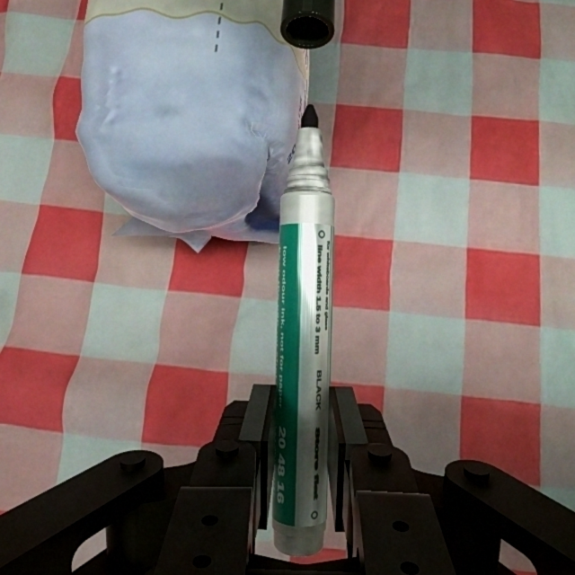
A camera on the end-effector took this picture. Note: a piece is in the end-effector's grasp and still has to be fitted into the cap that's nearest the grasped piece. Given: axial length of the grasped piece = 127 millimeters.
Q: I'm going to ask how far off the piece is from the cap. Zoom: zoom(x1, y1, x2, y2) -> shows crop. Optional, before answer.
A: zoom(130, 0, 400, 270)
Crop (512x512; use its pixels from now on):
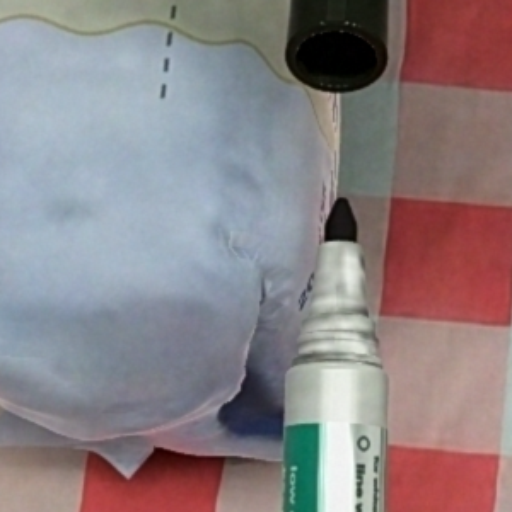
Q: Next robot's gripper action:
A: Tilt the piece's back end 12° to the near side, pivoting on its leading end. Shift the piece 2.0 mm left. Then guide it straight in.
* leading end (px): [341, 198]
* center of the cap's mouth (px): [336, 60]
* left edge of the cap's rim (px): [295, 58]
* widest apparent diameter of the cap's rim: 81 px
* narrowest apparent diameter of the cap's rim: 54 px
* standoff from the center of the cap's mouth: 23.9 mm
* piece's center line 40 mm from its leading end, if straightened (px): [328, 447]
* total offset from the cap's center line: 2.0 mm
